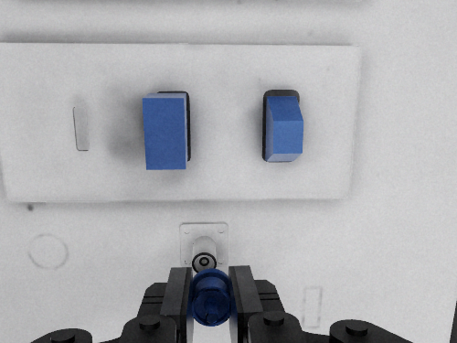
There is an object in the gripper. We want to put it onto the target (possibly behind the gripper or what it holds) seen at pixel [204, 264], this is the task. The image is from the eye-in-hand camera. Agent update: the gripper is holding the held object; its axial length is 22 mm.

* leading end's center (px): (211, 287)
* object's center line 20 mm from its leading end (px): (211, 314)
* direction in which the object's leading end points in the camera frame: [-0.06, -0.22, 0.97]
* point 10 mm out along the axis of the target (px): (204, 278)
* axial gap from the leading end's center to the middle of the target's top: 3.4 mm
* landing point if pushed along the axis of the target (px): (210, 283)
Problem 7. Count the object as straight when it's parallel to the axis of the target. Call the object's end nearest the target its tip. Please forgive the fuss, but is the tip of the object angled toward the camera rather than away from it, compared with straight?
No
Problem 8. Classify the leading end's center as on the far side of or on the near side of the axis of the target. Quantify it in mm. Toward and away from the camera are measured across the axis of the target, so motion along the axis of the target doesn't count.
far side, 7.1 mm
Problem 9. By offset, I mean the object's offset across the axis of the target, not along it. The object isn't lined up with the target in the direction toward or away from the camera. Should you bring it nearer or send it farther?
Nearer
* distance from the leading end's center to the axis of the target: 7.4 mm
